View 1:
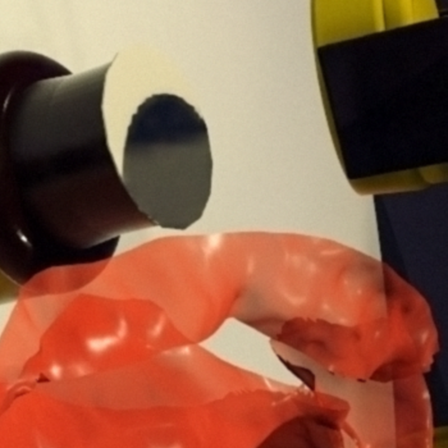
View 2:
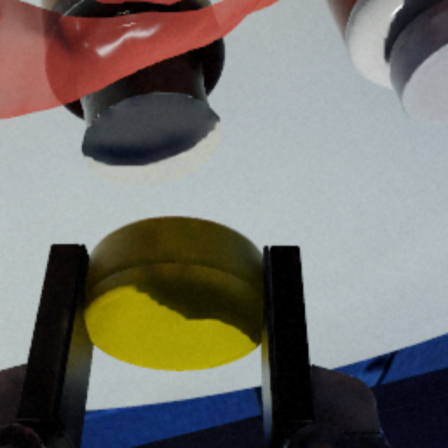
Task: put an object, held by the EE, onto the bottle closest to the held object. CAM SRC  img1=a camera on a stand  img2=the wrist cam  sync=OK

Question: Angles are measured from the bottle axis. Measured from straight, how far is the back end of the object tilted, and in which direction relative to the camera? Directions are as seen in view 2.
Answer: 7°, toward the camera
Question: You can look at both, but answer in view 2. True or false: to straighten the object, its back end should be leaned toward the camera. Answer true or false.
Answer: false
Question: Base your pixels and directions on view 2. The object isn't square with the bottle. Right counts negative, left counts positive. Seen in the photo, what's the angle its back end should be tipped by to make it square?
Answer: -12°
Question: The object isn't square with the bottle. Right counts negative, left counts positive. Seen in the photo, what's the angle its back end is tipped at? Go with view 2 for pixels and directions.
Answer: 12°
